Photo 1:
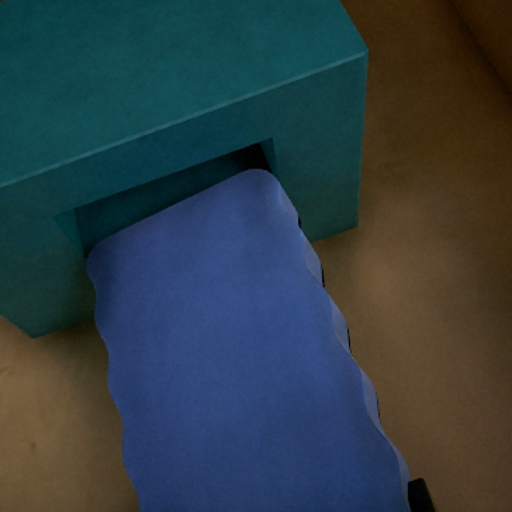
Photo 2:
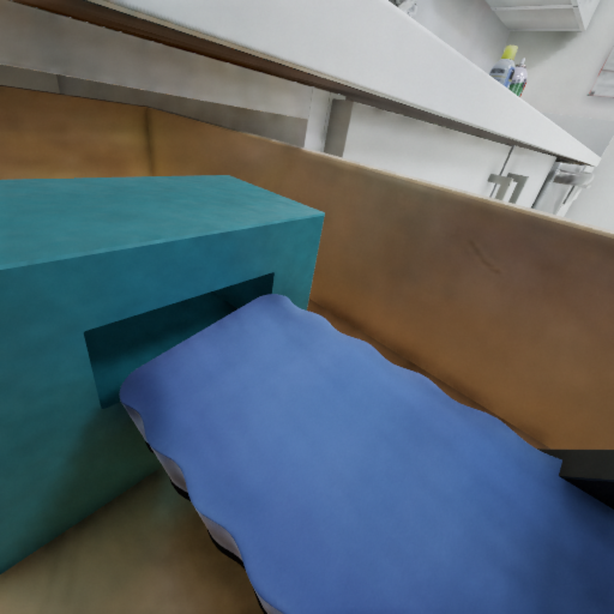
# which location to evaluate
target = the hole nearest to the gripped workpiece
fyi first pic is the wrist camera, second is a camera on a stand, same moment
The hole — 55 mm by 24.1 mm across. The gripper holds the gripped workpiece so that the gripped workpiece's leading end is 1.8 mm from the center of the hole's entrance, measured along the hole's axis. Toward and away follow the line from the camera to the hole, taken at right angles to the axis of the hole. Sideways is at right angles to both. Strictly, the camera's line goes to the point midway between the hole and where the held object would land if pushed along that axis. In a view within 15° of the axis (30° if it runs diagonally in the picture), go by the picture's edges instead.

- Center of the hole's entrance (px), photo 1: (171, 202)
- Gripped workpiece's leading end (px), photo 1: (187, 222)
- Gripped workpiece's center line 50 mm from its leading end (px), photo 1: (245, 409)
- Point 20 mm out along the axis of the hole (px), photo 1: (193, 272)
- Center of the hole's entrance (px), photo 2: (200, 331)
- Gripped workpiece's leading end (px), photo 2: (209, 354)
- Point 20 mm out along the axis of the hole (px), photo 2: (244, 369)
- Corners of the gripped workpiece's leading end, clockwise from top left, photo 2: (120, 375), (262, 292), (268, 341), (149, 425)
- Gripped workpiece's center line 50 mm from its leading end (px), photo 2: (340, 470)
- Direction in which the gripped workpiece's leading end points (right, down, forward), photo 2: [-0.74, -0.43, 0.52]
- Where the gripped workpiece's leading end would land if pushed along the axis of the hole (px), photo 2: (205, 351)
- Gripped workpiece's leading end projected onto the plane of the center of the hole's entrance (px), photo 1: (185, 216)
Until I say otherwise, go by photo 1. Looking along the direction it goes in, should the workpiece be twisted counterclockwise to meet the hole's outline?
No.
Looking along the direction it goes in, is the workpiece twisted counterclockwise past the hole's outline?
Yes.
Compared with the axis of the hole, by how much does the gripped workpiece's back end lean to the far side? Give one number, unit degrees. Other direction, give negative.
-1
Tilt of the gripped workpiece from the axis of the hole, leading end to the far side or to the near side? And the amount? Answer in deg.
Far side, 1°
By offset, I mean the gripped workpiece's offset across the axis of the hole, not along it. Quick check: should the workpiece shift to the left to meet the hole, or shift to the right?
It should shift to the left.
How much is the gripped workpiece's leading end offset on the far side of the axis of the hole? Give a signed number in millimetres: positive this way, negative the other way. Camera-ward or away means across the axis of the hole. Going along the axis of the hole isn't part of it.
8.3
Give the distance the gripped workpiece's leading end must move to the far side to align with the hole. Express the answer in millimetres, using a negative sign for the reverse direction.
-8.3
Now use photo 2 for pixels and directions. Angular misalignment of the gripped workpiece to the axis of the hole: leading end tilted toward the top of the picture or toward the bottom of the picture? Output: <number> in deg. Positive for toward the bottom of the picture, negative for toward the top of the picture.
1
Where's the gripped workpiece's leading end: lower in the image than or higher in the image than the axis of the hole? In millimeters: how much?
Lower, 3.2 mm
